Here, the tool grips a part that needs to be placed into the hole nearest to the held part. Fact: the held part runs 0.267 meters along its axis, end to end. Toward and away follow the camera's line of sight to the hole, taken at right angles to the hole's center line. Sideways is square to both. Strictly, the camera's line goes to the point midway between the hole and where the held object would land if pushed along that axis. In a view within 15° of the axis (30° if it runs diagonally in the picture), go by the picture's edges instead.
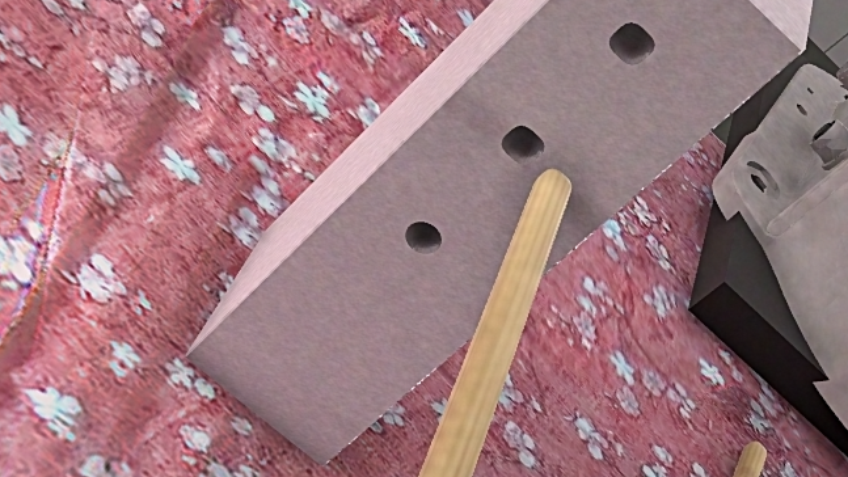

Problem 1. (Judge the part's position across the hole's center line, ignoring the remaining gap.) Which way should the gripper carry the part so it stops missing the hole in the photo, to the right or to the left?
It should carry it to the left.
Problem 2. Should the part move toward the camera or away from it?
toward
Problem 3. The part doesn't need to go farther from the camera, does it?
No, it doesn't.
